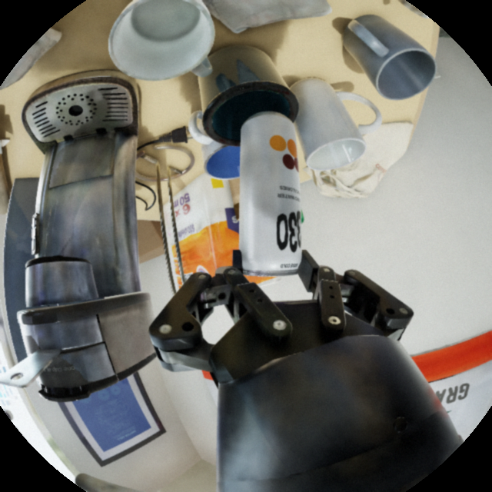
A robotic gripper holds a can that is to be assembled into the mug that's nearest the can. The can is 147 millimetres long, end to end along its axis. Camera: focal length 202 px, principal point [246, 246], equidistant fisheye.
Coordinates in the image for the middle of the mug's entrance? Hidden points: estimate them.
[251, 119]
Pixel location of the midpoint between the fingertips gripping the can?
[269, 259]
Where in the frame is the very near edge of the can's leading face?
[263, 110]
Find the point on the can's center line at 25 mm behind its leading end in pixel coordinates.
[268, 144]
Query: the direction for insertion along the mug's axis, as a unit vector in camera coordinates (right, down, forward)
[-0.21, -0.97, 0.11]
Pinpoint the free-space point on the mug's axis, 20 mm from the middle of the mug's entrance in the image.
[256, 133]
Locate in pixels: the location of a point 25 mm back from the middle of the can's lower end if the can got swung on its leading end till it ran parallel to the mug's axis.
[274, 143]
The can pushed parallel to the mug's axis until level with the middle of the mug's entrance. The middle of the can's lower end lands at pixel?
[264, 116]
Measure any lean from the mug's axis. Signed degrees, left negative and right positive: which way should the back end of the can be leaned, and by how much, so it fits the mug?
+12°
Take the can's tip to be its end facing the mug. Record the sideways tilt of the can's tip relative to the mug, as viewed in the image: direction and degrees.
Right, 12°
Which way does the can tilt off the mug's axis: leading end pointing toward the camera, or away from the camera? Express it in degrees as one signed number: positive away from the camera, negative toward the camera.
0
